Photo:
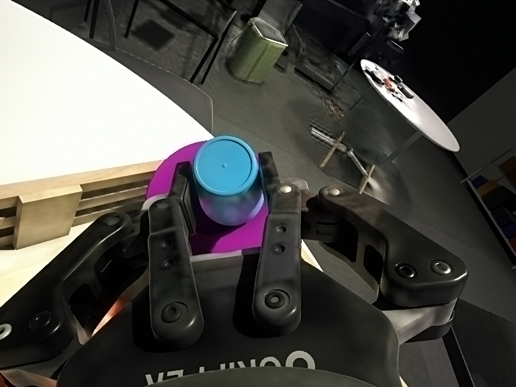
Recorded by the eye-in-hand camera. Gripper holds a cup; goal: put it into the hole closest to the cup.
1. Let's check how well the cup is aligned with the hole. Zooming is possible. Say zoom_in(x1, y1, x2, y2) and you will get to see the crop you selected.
zoom_in(140, 90, 340, 290)
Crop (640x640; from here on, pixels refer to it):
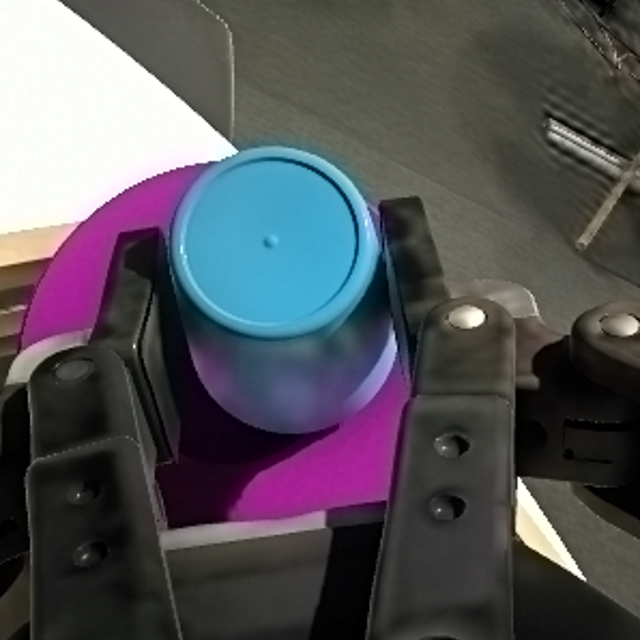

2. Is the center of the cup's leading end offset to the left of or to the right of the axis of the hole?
right

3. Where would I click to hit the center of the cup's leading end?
[294, 330]

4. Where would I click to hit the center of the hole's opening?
[231, 354]

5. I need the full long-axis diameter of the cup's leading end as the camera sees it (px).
209

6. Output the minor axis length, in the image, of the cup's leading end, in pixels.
200

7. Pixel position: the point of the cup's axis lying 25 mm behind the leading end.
[284, 294]

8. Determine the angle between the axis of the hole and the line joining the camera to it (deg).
16

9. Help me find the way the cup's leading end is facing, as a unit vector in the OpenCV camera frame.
[-0.01, 0.25, 0.97]

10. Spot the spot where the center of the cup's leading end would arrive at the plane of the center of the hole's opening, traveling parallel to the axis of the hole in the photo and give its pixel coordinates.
[295, 335]

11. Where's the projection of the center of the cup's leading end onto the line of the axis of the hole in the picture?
[229, 350]
